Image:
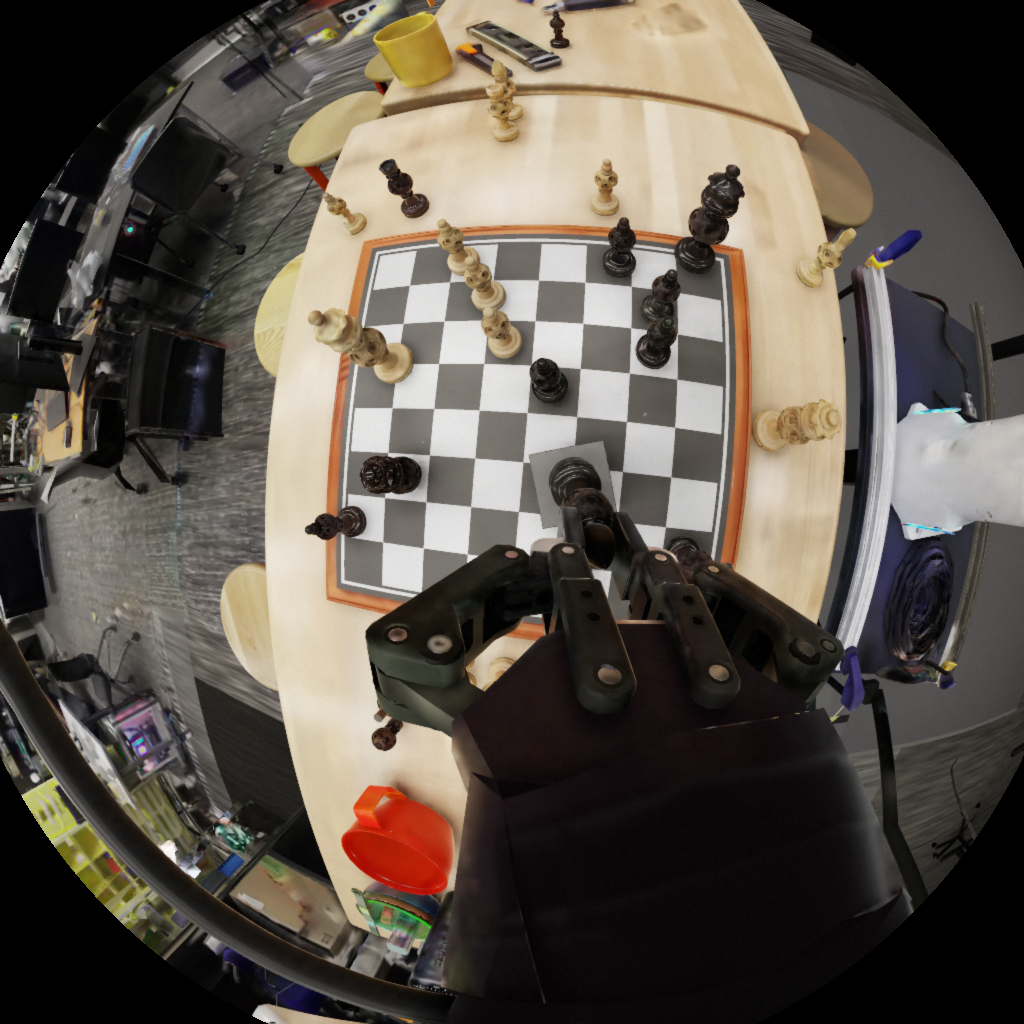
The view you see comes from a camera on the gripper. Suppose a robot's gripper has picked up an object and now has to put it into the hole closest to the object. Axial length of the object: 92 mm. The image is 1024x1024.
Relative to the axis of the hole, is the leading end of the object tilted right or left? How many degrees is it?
left, 7.8°
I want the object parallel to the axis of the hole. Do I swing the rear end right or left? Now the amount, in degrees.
left, 7.8°
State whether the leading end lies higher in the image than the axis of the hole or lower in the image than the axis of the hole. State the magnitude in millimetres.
0 mm
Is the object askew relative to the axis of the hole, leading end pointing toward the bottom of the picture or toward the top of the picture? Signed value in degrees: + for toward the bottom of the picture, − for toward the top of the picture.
-20.0
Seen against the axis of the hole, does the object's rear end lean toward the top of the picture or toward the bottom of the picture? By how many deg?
down, 20.0°
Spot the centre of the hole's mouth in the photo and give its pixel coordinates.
[574, 482]
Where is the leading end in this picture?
[573, 482]
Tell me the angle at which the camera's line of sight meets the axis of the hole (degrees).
0.9°
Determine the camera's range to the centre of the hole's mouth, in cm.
25.9 cm
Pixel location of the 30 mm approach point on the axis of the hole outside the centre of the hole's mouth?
[573, 483]
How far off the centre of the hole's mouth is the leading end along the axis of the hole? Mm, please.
Hard to tell when looking along the axis: probably 25 to 52 mm. A side view would help.
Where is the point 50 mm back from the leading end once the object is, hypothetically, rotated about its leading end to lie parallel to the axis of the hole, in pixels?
[572, 483]
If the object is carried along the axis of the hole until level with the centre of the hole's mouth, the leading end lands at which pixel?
[574, 482]
